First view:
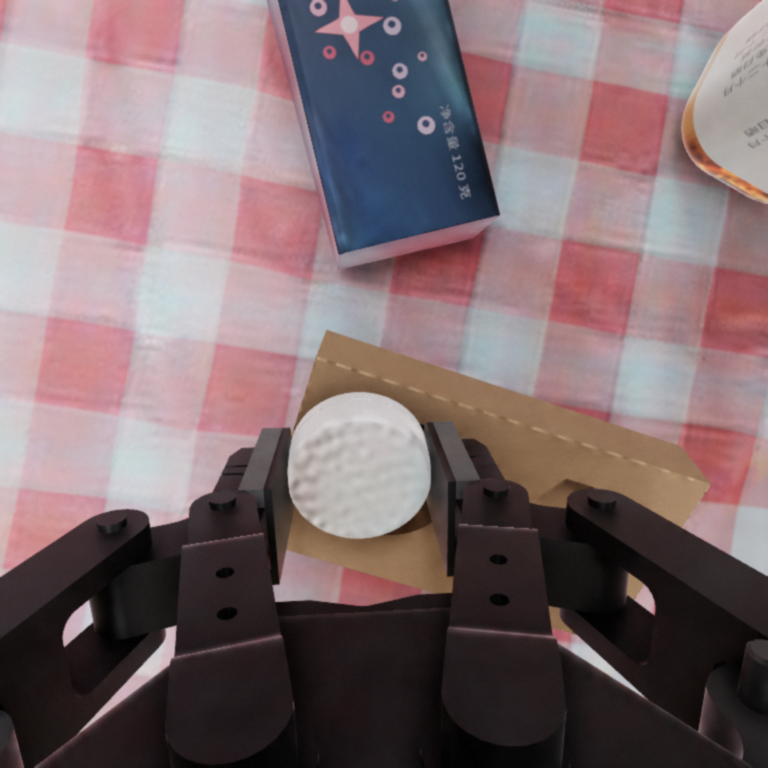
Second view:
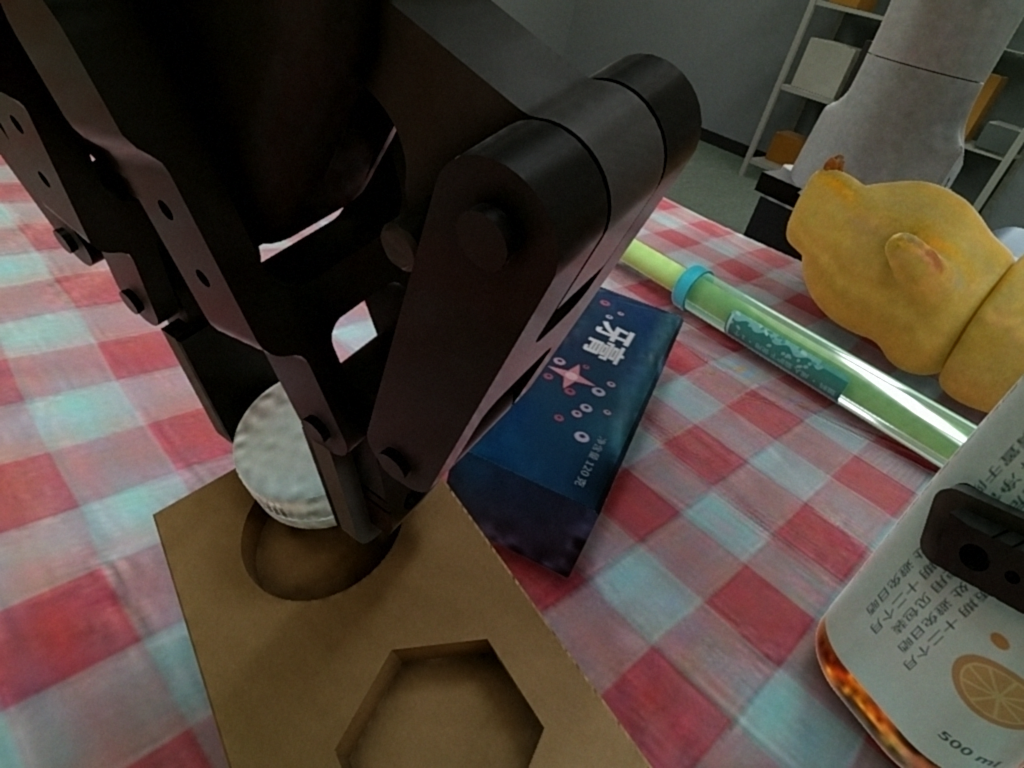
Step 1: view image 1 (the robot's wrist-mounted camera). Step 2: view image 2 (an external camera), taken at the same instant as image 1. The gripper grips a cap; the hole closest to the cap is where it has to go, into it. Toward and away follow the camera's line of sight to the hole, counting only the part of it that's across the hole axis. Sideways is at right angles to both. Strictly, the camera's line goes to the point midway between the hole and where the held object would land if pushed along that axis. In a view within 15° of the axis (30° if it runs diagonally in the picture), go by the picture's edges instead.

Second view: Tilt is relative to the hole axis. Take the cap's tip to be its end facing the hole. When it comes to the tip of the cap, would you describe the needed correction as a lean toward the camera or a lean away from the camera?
Toward
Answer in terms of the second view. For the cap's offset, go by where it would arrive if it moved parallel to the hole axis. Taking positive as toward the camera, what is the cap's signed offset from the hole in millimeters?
-10 mm
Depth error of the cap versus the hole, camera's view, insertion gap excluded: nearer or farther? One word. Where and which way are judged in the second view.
farther
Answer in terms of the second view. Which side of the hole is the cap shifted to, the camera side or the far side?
The far side, 10 mm.
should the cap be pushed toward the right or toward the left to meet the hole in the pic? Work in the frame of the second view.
toward the left
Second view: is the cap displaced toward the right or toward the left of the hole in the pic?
toward the right
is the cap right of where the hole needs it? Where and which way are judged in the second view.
yes
